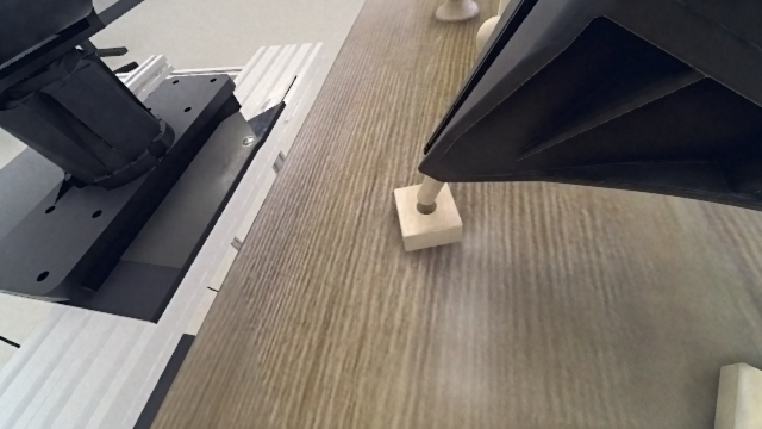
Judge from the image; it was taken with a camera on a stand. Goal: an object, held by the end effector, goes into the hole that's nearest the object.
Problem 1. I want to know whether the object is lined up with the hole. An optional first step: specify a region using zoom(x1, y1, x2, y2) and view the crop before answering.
zoom(350, 150, 470, 270)
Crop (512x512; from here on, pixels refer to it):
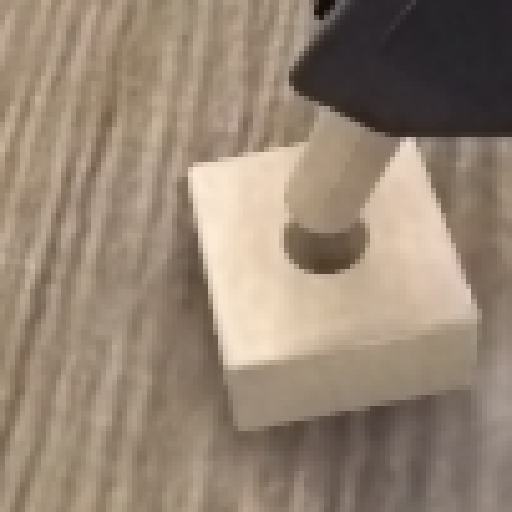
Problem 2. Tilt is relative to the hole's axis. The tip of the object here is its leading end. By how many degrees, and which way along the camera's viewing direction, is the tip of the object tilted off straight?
5° away from the camera
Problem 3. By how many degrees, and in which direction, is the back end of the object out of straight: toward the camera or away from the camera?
5°, toward the camera
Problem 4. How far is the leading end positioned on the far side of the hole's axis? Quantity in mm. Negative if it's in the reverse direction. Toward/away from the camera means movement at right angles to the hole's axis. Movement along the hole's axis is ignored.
0.2
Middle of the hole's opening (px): [325, 236]
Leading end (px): [320, 203]
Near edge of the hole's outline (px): [327, 271]
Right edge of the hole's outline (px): [368, 234]
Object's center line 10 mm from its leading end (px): [348, 153]
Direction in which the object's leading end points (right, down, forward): [-0.17, 0.49, 0.86]
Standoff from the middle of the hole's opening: 6.1 mm
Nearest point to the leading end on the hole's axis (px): [323, 204]
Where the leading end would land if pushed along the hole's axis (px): [321, 235]
